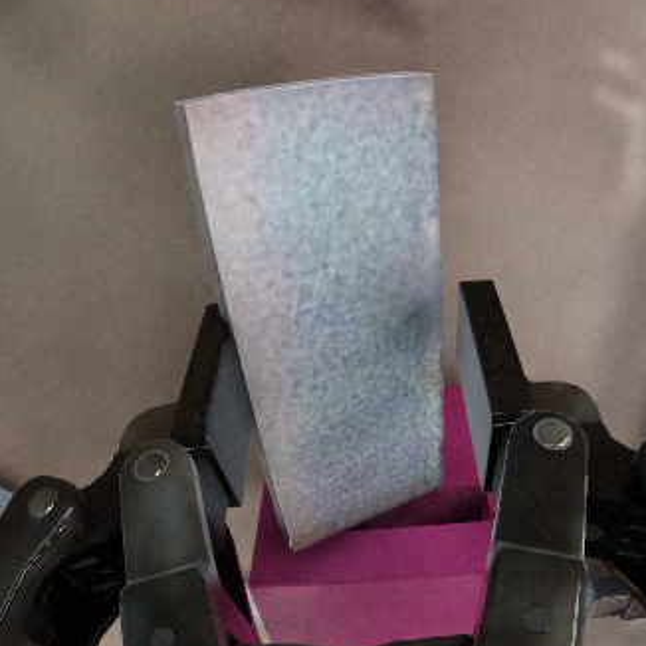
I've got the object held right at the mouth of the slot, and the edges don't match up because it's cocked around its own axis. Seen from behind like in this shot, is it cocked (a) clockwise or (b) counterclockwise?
b

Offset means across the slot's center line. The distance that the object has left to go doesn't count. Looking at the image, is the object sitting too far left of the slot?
Yes

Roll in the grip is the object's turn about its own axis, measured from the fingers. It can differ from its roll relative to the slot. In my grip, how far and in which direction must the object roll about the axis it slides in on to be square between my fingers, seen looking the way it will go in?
27° clockwise

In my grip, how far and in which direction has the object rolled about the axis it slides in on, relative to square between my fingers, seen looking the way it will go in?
27° counterclockwise
